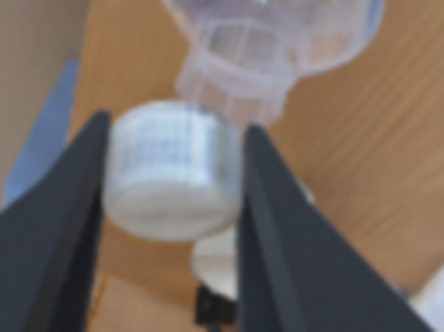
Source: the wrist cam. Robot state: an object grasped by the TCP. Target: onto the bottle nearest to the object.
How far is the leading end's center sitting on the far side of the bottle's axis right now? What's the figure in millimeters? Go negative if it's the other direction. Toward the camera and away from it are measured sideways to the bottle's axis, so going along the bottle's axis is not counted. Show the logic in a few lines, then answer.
Leading end at (175, 136), bottle at (226, 102)
Gap along the axis ≈ 8.5 mm
Pushed straight on, it lands at (186, 107)
Its miss has a component of 17.3 px further from the camera
Scale that way ≈ 2.73 px/mm
Offset = 17.3 / 2.73 = 6.3 mm
=> 6.3

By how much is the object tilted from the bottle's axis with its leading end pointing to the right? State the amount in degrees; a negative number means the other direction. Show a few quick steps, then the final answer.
Leading end at (175, 136)
10 mm back along its center line: (173, 175)
If it were straight, that would be at (161, 173)
The difference has a component of 12.1 px to the right
At about 4.75 px/mm, that's 12.1 / 4.75 = 2.5 mm
Its tail end leans asin(2.5 / 10) = 14° that way, so its leading end points to the left
=> -14

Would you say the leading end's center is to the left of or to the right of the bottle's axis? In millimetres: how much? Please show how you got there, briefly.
Leading end at (175, 136), bottle at (226, 102)
Gap along the axis ≈ 8.5 mm
Pushed straight on, it lands at (186, 107)
Its miss has a component of 36.9 px to the left
Scale that way ≈ 4.51 px/mm
Offset = 36.9 / 4.51 = 8.2 mm
=> 8.2 mm left

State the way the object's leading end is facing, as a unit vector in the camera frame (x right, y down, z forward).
[-0.01, -0.82, 0.57]
